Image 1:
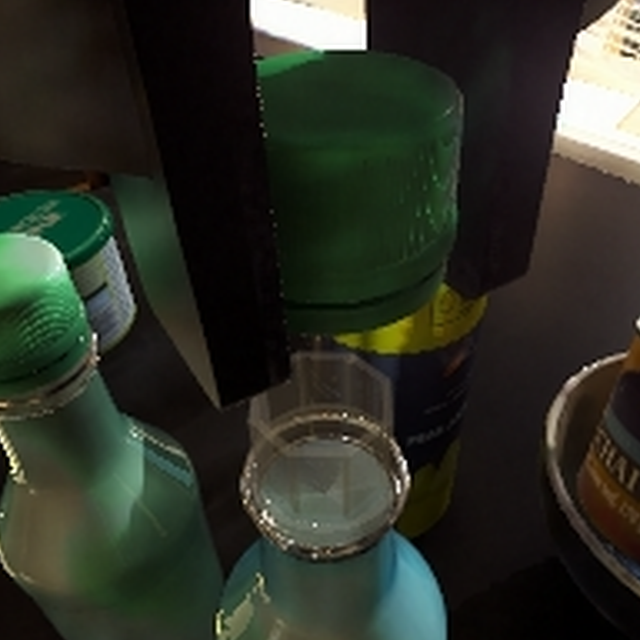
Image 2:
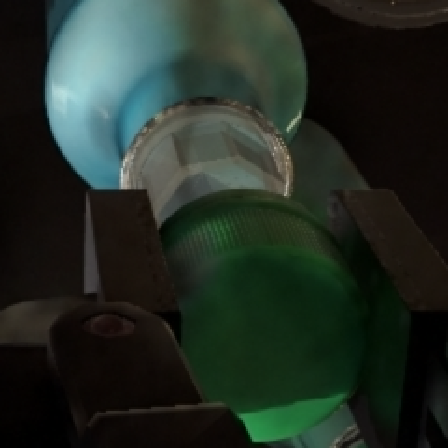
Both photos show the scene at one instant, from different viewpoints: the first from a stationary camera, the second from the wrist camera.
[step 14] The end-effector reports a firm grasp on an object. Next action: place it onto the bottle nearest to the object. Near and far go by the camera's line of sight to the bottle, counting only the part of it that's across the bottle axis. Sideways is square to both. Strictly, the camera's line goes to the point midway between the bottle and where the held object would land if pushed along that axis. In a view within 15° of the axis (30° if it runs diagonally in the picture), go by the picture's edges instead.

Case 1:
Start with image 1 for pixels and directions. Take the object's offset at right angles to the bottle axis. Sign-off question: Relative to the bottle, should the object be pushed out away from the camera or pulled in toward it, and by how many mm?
Out away from the camera, 1 mm

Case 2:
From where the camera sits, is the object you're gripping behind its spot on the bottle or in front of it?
In front

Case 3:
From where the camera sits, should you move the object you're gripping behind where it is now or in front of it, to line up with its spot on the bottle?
Behind

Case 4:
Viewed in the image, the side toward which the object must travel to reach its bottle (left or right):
Left
